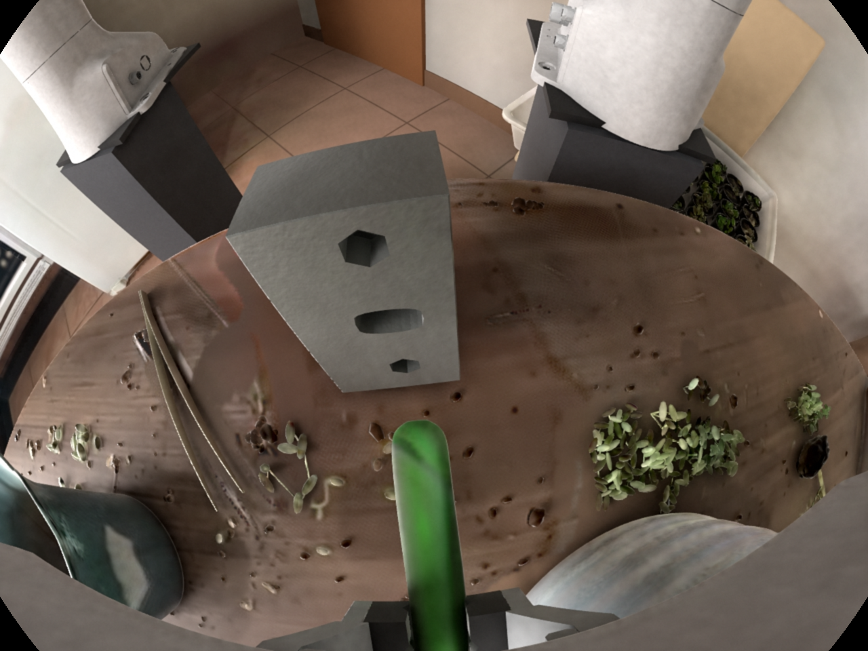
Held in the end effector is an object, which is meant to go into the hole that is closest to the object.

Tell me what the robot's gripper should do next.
Move the object 6.5 mm left and 4.7 mm closer to the camera. Then slide it straight in.
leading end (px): (417, 422)
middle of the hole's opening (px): (389, 321)
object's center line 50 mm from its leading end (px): (434, 601)
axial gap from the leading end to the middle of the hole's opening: 30.9 mm
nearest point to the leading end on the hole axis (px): (393, 418)
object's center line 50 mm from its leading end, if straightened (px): (433, 601)
